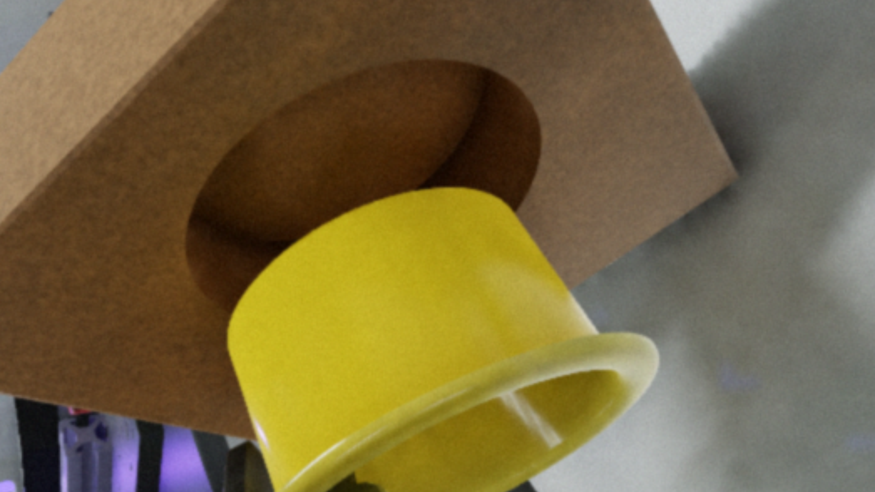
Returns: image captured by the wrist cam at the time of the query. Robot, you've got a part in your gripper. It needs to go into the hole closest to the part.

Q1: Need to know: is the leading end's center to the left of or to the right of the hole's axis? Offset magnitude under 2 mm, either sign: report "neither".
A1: left
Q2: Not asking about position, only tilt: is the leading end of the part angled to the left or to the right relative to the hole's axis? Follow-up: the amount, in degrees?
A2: left, 2°
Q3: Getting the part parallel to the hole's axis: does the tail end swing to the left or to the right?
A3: left
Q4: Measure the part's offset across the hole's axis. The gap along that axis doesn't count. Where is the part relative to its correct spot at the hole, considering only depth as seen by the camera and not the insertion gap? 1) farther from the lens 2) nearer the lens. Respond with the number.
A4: 1
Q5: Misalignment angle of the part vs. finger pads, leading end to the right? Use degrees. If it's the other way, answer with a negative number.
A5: -2
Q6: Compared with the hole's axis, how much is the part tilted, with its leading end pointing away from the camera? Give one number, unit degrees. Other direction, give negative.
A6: -4
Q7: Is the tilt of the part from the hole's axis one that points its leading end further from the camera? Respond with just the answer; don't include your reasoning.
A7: no
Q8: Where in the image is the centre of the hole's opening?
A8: (370, 215)
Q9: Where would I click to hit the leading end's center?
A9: (372, 287)
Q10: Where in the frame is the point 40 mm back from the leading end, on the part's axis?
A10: (450, 444)
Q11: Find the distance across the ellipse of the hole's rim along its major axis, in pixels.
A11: 380 px
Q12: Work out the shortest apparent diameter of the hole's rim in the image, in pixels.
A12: 229 px
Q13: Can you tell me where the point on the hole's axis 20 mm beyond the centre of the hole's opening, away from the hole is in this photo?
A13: (406, 290)
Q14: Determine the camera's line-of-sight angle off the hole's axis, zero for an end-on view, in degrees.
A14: 54°
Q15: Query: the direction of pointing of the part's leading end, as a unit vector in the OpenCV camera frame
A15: [-0.38, -0.79, 0.48]
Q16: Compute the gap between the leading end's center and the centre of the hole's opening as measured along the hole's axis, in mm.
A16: 4 mm
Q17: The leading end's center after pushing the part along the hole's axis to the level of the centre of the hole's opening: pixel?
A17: (366, 273)
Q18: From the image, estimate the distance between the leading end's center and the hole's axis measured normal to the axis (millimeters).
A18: 21 mm
